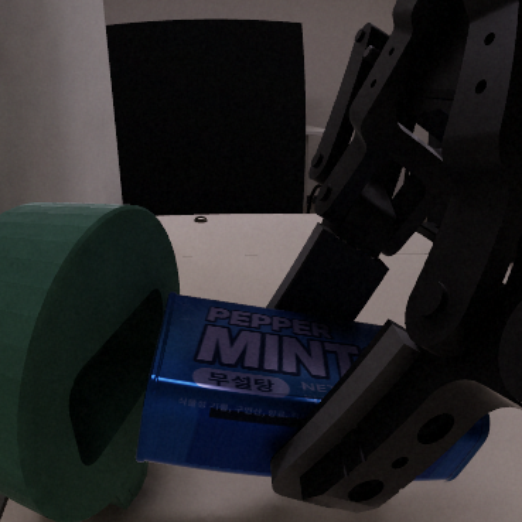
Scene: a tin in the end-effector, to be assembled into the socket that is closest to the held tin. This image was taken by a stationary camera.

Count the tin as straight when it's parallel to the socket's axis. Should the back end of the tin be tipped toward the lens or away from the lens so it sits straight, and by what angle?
Toward the lens, 17°

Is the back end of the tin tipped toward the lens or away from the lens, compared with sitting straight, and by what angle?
Away from the lens, 17°

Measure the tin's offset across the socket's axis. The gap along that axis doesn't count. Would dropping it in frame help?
Yes

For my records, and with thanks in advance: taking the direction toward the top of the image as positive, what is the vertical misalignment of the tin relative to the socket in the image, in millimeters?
+2 mm

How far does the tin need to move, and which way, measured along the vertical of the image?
2 mm toward the bottom

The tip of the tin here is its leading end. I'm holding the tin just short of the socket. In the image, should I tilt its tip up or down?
Up

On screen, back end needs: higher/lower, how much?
Lower, 3°
